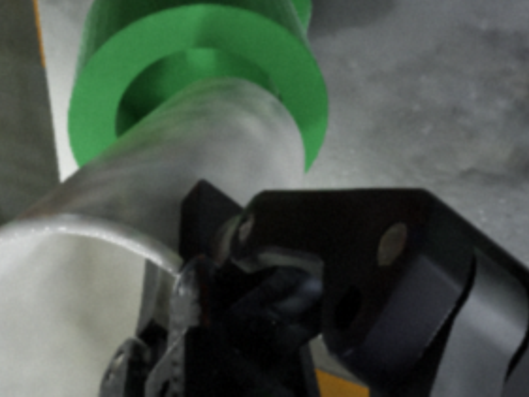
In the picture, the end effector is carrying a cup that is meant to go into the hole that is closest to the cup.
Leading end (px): (228, 151)
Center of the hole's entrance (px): (200, 122)
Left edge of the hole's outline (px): (115, 136)
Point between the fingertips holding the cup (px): (205, 232)
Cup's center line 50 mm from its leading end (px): (196, 208)
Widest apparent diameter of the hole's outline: 170 px
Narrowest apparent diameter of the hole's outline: 143 px
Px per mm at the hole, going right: 2.2
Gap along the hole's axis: 17.8 mm
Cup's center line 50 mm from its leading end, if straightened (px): (244, 245)
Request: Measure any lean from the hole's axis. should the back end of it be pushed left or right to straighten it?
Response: right
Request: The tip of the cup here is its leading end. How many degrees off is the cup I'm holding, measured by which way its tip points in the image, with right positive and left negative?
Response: 17°
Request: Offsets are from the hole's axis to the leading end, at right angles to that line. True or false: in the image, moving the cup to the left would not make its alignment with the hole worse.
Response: True
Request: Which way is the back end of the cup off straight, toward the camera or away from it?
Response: Toward the camera, by 18°.
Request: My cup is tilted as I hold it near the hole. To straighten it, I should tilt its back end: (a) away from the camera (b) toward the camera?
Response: a
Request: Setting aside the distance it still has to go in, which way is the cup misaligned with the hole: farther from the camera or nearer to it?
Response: Farther
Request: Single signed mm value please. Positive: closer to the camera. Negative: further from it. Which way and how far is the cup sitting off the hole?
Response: -2.7
